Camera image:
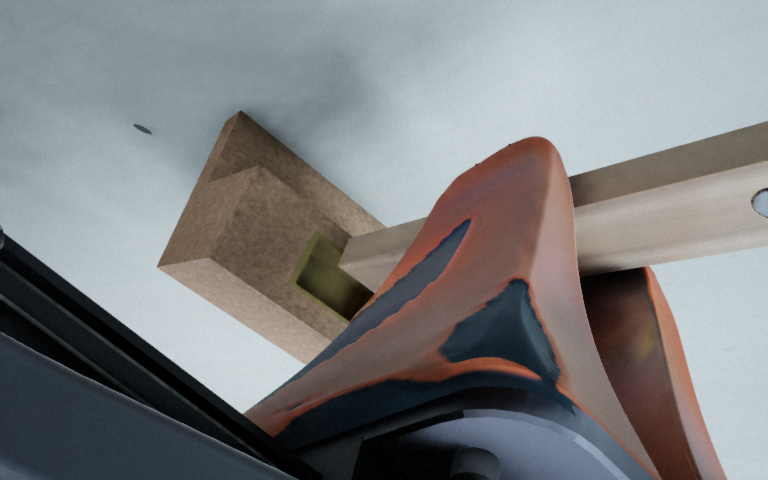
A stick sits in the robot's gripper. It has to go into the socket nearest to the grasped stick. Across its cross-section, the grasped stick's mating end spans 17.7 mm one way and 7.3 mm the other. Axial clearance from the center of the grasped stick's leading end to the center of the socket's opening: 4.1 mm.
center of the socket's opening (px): (344, 287)
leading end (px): (371, 273)
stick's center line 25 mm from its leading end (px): (449, 256)
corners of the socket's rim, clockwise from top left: (319, 236), (390, 290), (369, 335), (295, 283)
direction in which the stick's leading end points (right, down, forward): [-0.63, 0.17, 0.76]
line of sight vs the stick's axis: 39 degrees
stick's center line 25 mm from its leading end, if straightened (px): (445, 265)
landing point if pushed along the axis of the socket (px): (360, 274)

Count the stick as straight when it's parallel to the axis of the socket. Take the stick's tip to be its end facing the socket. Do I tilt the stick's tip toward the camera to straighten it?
No.

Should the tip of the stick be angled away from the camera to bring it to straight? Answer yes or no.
yes

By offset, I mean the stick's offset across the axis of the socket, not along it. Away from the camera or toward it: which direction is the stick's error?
Away from the camera.

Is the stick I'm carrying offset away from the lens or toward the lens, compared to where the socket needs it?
It's offset away from the lens.

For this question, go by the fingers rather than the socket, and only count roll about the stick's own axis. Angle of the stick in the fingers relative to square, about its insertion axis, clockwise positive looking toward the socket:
-6°
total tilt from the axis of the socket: 5 degrees
